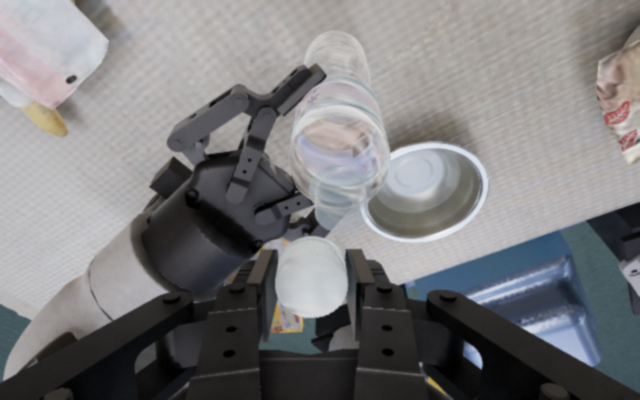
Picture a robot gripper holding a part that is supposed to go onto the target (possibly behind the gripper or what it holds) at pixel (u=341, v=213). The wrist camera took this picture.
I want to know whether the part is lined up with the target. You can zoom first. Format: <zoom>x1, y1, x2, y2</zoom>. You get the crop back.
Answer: <zoom>230, 170, 410, 350</zoom>
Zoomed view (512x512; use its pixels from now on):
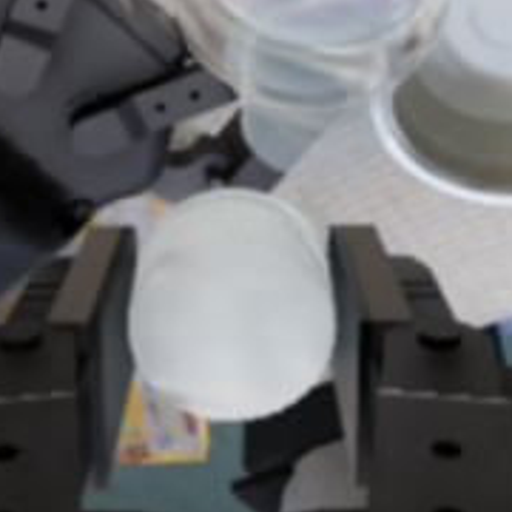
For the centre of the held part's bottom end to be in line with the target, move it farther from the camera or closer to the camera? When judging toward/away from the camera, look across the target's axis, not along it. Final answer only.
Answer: closer
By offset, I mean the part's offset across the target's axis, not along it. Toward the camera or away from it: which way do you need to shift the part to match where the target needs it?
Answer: Toward
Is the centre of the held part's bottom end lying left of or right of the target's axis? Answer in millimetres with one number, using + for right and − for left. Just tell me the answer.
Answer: -13.6
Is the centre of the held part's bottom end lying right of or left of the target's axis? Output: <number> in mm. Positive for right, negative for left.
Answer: -13.6
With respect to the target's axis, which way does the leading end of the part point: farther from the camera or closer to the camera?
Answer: farther
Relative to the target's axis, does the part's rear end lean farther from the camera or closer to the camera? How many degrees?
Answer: closer, 22.3°
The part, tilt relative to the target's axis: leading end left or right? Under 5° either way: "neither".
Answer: neither
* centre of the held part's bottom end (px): (232, 279)
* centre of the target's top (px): (317, 123)
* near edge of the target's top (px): (319, 63)
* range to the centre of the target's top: 16.6 cm
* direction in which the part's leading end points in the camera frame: [0.00, -0.29, 0.96]
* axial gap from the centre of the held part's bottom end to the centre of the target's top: 21.1 mm
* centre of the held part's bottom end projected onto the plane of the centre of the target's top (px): (236, 183)
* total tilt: 22.4°
